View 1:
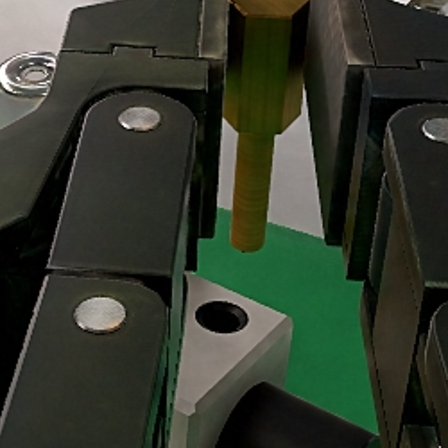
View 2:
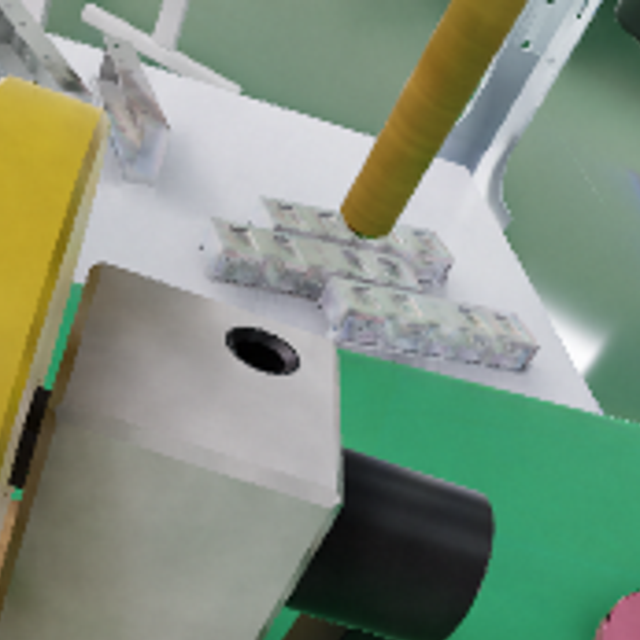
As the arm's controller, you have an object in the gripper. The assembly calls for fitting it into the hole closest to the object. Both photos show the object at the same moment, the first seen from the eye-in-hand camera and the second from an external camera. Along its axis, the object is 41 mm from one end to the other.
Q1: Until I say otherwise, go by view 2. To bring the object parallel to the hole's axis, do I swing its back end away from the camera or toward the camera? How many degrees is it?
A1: 7° away
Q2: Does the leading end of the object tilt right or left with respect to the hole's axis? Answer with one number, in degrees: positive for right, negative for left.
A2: -4
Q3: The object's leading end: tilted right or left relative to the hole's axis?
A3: left
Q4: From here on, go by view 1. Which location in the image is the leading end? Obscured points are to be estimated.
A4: [246, 244]
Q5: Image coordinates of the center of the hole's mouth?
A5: [221, 317]
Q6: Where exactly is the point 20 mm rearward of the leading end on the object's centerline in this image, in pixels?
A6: [256, 131]
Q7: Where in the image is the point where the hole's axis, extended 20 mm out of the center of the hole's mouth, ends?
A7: [234, 202]
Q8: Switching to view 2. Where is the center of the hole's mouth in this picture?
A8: [262, 350]
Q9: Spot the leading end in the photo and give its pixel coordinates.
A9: [361, 226]
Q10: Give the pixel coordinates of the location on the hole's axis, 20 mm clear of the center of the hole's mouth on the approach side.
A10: [351, 151]
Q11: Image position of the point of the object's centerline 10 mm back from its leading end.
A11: [421, 121]
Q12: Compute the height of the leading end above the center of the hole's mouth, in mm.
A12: 15
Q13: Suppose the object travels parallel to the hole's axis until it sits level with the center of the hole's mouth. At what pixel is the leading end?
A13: [294, 366]
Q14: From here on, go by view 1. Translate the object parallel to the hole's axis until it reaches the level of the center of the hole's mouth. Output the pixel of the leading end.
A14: [237, 329]
